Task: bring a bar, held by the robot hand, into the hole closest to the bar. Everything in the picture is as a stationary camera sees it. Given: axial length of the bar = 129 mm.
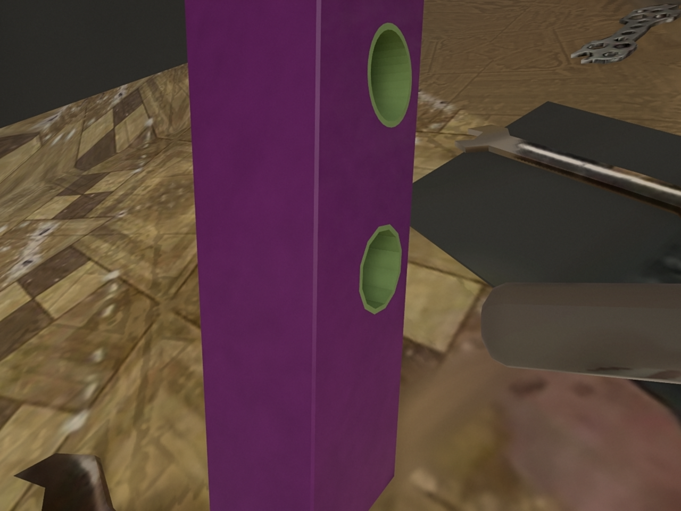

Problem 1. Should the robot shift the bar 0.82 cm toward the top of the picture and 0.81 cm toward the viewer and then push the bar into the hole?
Not yet. Tilt the bar's tail end 9.3° toward the bottom of the picture and 3.2° toward the viewer, pivoting on its leading end. Then make that move, and slide it straight in.
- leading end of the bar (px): (480, 322)
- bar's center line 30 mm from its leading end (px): (629, 331)
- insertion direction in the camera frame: [-0.83, -0.14, 0.53]
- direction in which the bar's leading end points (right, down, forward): [-0.88, 0.01, 0.47]
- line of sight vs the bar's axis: 80.4°
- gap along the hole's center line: 2.50 cm
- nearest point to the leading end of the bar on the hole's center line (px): (479, 286)
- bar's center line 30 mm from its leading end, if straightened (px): (628, 355)
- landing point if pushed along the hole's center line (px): (389, 301)
